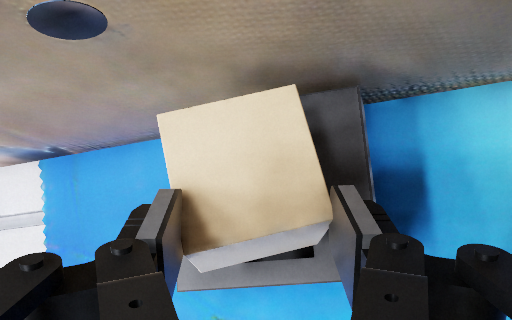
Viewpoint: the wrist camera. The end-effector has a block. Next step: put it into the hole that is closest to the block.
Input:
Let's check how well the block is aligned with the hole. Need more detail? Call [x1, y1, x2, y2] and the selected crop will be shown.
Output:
[140, 50, 410, 320]
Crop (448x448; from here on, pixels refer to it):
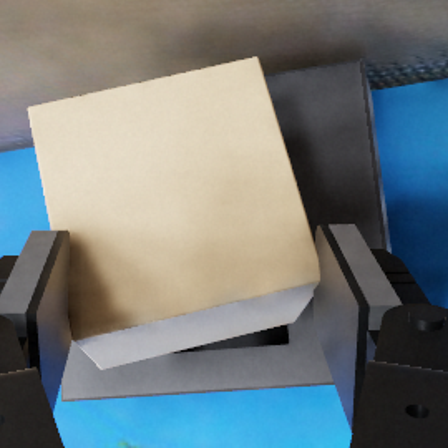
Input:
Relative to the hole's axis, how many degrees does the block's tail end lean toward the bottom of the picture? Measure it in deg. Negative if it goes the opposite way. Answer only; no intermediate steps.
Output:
-13
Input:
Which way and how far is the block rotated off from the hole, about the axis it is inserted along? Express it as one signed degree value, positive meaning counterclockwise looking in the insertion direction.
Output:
+10°
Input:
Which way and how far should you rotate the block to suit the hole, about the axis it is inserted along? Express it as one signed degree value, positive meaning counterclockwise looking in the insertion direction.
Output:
-10°
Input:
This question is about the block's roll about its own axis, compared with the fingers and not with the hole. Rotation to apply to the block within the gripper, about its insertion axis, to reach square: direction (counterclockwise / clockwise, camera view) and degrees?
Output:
clockwise, 13°
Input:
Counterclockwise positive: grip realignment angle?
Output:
-13°
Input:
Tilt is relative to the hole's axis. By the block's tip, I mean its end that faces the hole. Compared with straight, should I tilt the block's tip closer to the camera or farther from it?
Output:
Closer to the camera.
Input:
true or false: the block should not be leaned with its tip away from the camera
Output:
true
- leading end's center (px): (176, 251)
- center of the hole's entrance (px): (186, 255)
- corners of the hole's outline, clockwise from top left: (93, 174), (270, 150), (289, 344), (102, 358)
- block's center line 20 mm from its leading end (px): (174, 229)
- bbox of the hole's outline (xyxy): [93, 150, 289, 358]
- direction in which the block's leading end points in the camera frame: [0.00, 0.33, 0.95]
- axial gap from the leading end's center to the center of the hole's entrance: 10.1 mm
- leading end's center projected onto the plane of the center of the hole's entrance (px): (187, 254)
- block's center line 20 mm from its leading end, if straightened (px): (150, 242)
